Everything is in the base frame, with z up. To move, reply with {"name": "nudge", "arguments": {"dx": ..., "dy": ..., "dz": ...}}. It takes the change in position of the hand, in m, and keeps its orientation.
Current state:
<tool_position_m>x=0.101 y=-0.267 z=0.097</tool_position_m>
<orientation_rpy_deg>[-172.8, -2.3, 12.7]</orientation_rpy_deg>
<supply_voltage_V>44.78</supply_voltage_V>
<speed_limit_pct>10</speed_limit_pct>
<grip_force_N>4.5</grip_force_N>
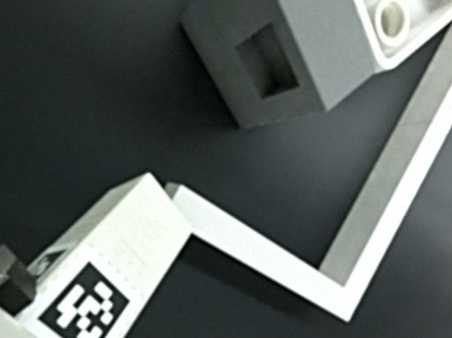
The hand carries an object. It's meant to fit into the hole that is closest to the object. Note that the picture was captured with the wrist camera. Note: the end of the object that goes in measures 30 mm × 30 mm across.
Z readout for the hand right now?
0.097 m

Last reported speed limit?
10%
